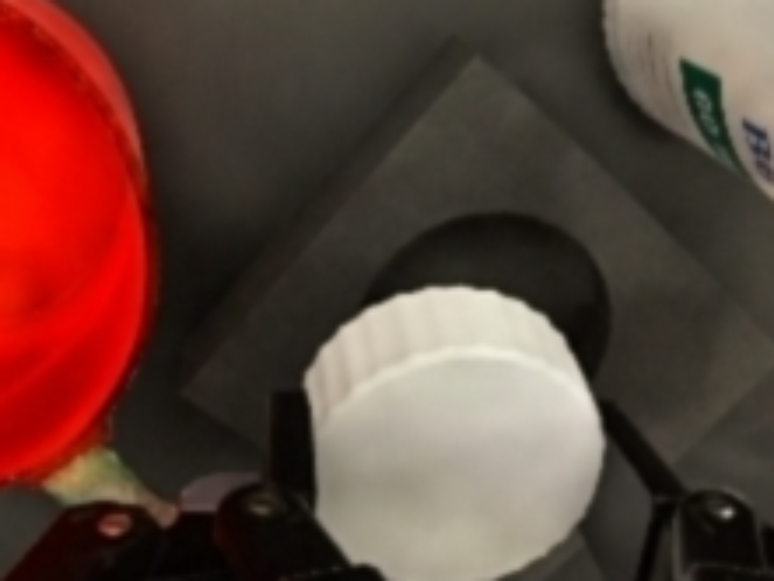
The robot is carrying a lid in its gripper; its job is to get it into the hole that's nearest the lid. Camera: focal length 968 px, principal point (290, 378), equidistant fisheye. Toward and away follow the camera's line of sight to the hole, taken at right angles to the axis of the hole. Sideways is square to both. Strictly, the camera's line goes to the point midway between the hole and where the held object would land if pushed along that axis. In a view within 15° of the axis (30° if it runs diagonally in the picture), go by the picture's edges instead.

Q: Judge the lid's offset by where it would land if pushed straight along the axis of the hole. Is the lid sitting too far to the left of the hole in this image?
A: Yes

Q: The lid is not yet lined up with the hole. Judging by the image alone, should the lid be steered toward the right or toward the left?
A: Toward the right

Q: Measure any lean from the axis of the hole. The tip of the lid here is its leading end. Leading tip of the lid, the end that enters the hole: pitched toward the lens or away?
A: Toward the lens

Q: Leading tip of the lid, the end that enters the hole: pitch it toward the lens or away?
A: Away

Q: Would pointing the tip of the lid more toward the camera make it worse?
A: Yes
